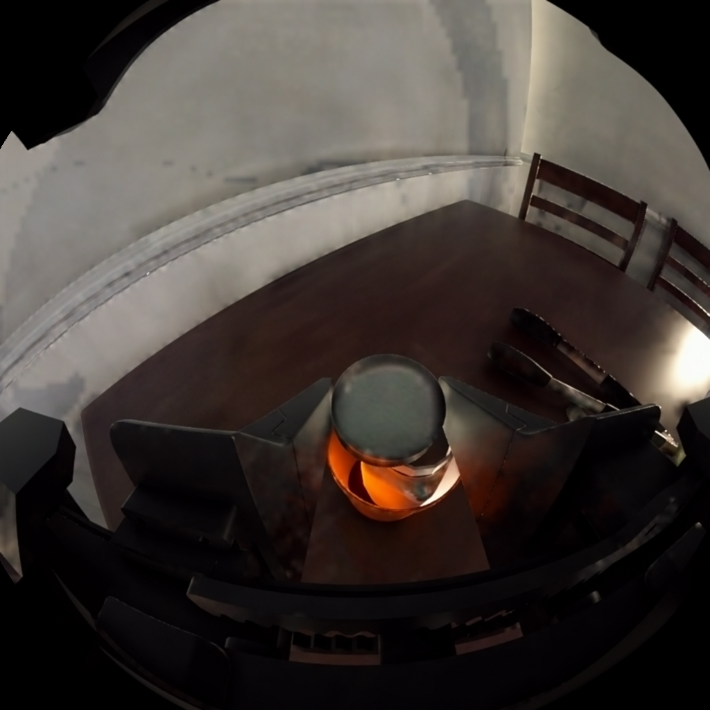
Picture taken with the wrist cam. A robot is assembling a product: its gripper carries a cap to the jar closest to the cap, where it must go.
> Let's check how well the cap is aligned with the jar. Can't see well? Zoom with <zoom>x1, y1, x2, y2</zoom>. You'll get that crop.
<zoom>250, 290, 540, 580</zoom>
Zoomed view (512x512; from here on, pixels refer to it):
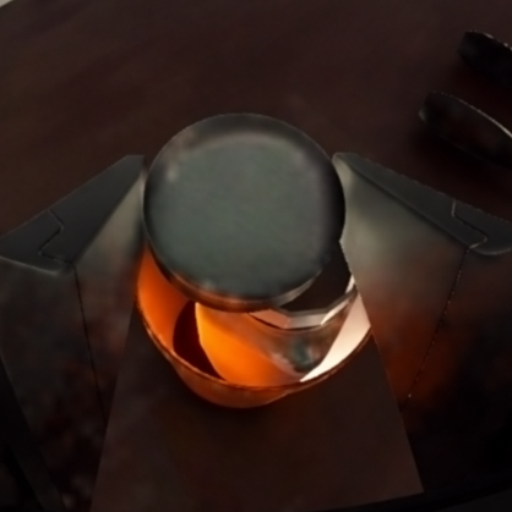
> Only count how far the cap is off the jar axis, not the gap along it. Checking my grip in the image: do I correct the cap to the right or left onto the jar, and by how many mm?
Right, 15 mm
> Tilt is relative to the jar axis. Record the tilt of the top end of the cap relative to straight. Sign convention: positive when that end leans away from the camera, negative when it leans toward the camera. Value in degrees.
-8°
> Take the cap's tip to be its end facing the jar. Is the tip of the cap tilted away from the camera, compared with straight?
Yes
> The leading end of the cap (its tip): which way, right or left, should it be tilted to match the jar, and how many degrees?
Right, 3°
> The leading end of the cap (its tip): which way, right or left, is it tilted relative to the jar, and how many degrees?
Left, 3°
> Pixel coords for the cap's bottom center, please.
(240, 221)
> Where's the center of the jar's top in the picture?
(298, 251)
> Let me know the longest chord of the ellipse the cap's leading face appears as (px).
188 px
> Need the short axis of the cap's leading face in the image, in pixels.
172 px
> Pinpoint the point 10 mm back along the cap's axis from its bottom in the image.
(245, 203)
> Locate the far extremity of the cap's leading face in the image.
(263, 143)
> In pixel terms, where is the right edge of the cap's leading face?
(330, 245)
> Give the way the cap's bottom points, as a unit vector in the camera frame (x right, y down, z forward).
[0.00, 0.56, 0.83]
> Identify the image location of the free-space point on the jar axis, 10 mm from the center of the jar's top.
(305, 232)
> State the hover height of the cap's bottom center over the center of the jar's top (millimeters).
16 mm
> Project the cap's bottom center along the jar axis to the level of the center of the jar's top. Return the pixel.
(235, 252)
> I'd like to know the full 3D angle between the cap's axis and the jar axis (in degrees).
8°
